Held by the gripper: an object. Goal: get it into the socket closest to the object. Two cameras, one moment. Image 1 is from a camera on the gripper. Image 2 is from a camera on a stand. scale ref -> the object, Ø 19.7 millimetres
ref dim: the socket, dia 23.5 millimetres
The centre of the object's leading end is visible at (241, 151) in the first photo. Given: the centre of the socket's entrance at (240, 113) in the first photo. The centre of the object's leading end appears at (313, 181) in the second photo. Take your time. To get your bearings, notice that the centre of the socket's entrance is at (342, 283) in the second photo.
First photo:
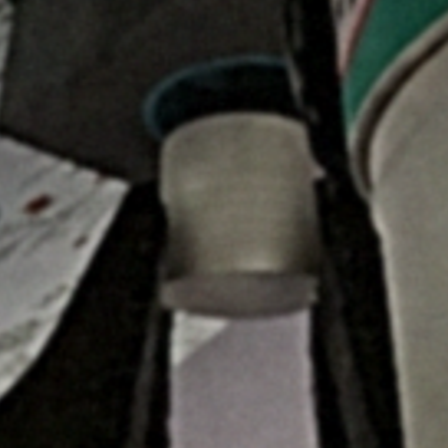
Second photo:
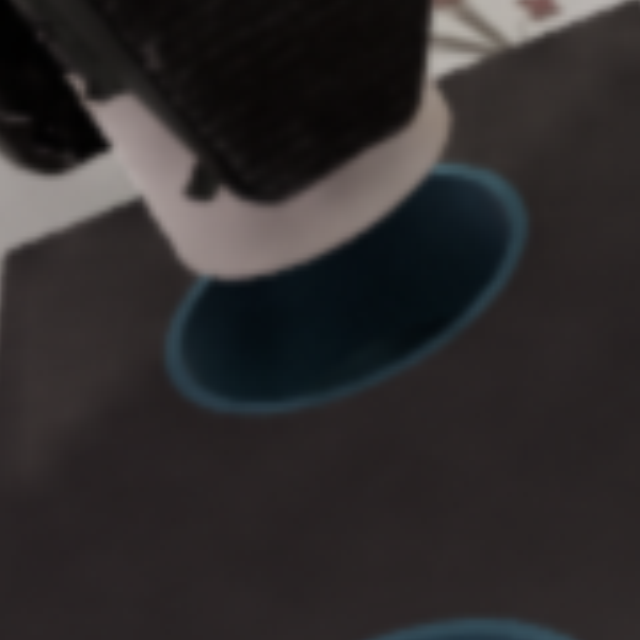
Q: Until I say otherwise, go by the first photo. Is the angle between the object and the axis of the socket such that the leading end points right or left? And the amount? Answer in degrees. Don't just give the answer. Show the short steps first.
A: Leading end at (241, 151)
20 mm back along its center line: (244, 295)
If it were straight, that would be at (255, 293)
The difference has a component of 11.1 px left
At about 9.03 px/mm, that's 11.1 / 9.03 = 1.2 mm
Its back end leans asin(1.2 / 20) = 3° that way, so its leading end points right
=> Right, 3 degrees

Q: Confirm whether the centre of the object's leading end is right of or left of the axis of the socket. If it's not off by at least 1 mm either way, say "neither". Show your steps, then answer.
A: Leading end at (241, 151), socket at (240, 113)
Gap along the axis ≈ 7.1 mm
Pushed straight in, it lands at (237, 106)
Its miss has a component of 2.3 px left
Scale that way ≈ 7.58 px/mm
Offset = 2.3 / 7.58 = 0.3 mm
=> neither

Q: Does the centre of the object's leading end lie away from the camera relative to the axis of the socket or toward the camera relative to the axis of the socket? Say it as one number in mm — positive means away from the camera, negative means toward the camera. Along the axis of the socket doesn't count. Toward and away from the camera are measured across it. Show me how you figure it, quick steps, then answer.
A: The first photo: leading end at (241, 151), socket at (240, 113)
The second photo: leading end at (313, 181), socket at (342, 283)
Let g be the gap along the axis, d the offset away from the first photo's camera, and s the offset to the right in the first photo
s ≈ -0.3 mm
In the first photo it looks 5.0 mm out along the axis: 0.84 g + 0.54 d = 5.0
In the second photo it looks 1.4 mm across the axis (right is positive): -0.85 d + 0.53 s = 1.4
Solving: g = 7.1 mm, d = -1.8 mm
=> -1.8

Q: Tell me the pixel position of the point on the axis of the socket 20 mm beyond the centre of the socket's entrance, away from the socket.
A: (253, 245)

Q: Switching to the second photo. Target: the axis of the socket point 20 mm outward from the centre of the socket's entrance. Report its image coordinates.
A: (214, 38)

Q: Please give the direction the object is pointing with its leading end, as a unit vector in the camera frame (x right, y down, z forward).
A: [0.47, 0.77, 0.44]

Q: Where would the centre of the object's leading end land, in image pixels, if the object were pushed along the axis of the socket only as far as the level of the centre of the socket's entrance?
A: (356, 266)
